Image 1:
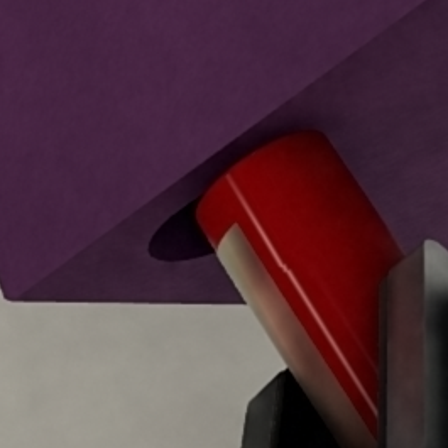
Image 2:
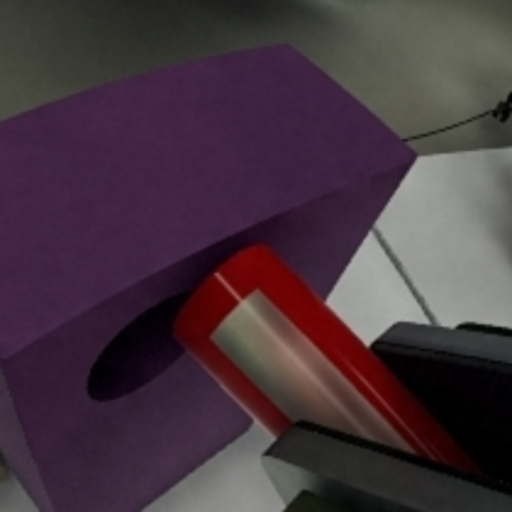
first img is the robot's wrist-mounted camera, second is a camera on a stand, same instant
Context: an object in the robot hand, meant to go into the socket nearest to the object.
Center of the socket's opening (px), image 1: [235, 213]
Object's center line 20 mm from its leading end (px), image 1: [362, 332]
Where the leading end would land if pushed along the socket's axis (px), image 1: [255, 165]
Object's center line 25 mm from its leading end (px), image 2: [359, 433]
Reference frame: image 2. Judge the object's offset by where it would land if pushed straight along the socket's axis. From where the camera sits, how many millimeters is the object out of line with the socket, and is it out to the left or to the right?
11.3 mm, to the right
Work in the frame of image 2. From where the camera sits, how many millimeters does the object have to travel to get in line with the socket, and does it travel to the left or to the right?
11.3 mm, to the left
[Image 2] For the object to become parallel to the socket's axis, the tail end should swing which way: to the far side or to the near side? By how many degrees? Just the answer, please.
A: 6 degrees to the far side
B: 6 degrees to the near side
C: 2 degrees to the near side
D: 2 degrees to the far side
B
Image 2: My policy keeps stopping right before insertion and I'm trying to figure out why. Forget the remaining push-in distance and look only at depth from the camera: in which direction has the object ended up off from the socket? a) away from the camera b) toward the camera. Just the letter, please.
b
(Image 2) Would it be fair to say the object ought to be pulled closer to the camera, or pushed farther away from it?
pushed
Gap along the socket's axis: 0.13 cm
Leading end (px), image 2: [219, 290]
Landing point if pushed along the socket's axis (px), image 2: [213, 283]
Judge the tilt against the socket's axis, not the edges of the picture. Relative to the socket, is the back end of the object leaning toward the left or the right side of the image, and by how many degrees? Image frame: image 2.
Toward the right side, 4 degrees
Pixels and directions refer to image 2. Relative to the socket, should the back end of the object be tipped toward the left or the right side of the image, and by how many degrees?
Toward the left side, 4 degrees
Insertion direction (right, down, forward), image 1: [-0.46, -0.78, 0.42]
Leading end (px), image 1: [260, 176]
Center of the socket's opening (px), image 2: [151, 347]
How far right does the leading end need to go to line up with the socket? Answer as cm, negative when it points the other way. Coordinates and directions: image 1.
-0.42
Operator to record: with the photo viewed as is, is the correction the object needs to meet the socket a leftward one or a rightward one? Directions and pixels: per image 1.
Leftward
